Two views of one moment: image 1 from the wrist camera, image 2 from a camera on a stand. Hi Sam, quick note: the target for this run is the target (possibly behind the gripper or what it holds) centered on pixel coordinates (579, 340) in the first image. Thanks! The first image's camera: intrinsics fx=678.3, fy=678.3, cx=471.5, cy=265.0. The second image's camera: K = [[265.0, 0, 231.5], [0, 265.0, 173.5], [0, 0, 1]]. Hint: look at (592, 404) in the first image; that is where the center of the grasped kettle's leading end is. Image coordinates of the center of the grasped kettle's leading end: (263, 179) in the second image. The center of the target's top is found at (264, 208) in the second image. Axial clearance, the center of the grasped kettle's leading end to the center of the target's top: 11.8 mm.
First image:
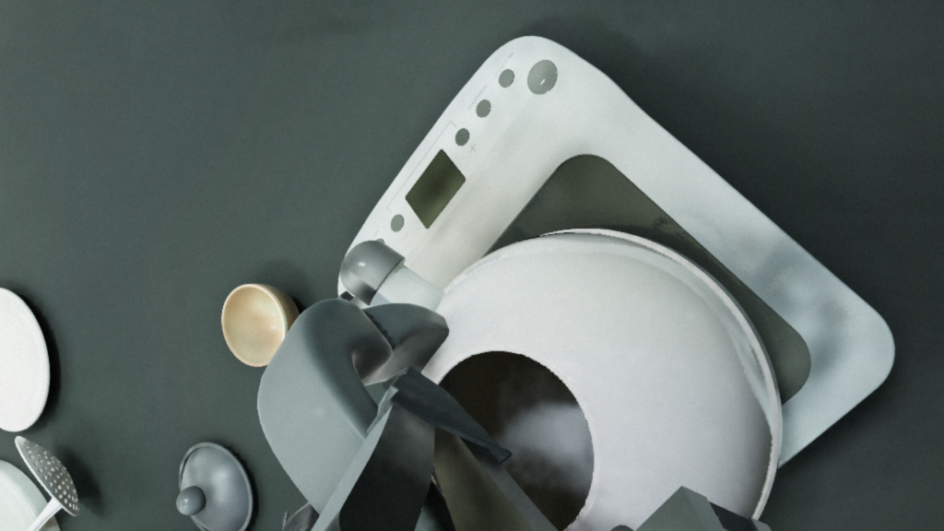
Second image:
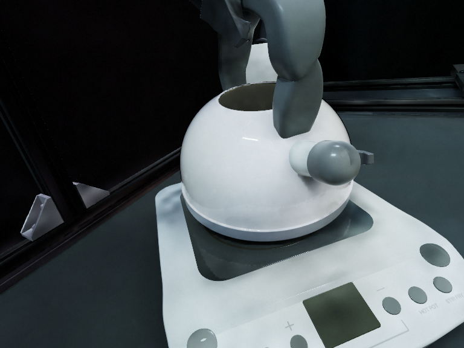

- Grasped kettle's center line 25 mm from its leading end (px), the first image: (564, 417)
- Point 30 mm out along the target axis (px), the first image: (552, 358)
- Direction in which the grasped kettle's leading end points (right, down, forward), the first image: [0.52, 0.00, 0.86]
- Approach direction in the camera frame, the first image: [0.44, -0.10, 0.89]
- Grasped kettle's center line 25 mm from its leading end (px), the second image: (262, 152)
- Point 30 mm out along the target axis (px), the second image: (260, 172)
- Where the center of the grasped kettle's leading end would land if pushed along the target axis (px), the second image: (264, 192)
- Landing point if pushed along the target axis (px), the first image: (601, 395)
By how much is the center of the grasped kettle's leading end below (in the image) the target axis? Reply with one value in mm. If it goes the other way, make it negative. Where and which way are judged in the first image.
20.1
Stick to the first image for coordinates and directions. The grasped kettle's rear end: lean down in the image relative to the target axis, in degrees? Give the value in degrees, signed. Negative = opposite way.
-5.7
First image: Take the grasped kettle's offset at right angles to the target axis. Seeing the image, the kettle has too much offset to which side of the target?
The right
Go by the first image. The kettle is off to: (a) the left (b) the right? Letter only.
b
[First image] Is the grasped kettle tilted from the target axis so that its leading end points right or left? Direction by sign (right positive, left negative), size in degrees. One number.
5.3
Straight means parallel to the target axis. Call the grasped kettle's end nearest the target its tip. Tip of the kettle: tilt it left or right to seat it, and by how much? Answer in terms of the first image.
Left by 5.3°
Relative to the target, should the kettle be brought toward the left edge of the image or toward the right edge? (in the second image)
It should be brought toward the left edge.
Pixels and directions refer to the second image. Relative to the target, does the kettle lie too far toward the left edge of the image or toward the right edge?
It lies too far toward the right edge.
